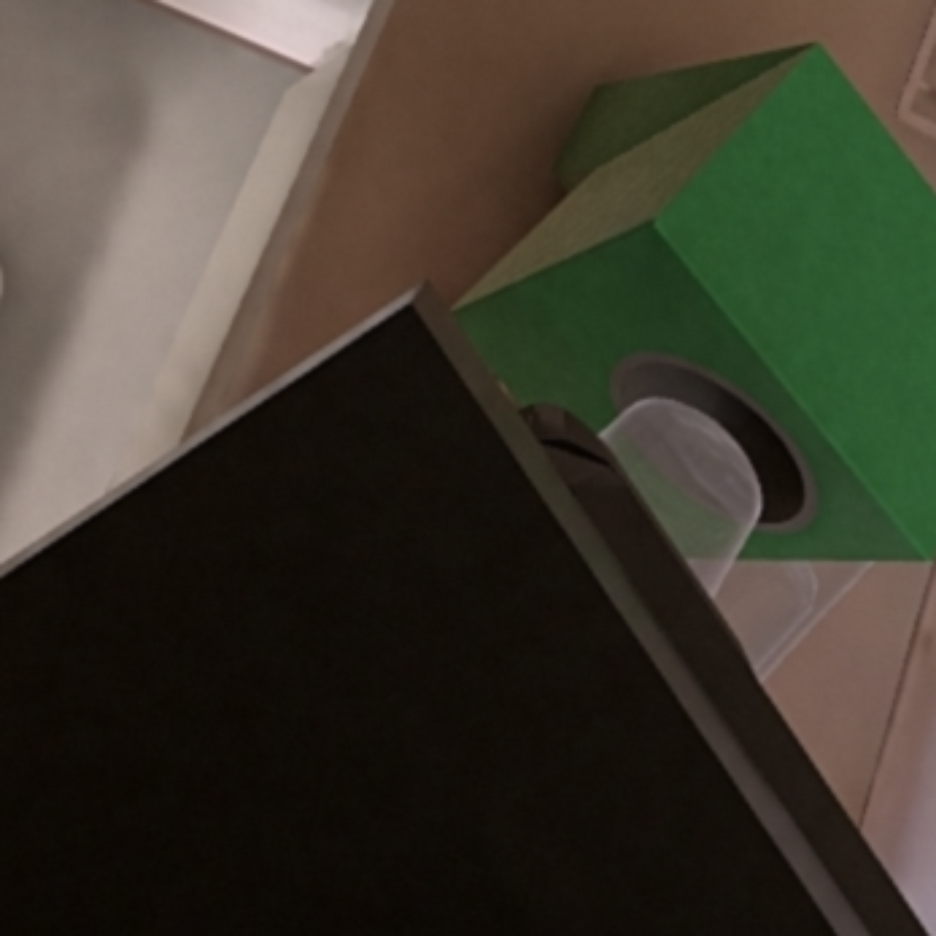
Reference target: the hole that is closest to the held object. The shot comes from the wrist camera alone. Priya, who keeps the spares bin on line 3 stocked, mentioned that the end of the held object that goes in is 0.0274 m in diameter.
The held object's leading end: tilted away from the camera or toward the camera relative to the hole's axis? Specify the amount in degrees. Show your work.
If it were straight, the held object would be seen about 63° from end-on
It's seen about 54° from end-on
Its tail end leans 63 - 54 = 9° toward the camera, so its leading end points away from the camera
Answer: Away, 9 degrees
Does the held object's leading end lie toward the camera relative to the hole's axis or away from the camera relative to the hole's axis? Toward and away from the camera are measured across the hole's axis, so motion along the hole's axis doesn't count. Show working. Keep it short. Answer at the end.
Leading end at (691, 463), hole at (708, 444)
Gap along the axis ≈ 2.2 mm
Pushed straight in, it lands at (699, 452)
Its miss has a component of 12.1 px away from the camera
Scale that way ≈ 3.19 px/mm
Offset = 12.1 / 3.19 = 3.8 mm
Answer: Away
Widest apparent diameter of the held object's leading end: 170 px
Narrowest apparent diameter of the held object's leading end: 99 px
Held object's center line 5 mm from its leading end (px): (673, 485)
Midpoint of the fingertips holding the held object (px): (493, 675)
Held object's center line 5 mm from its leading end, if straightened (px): (672, 489)
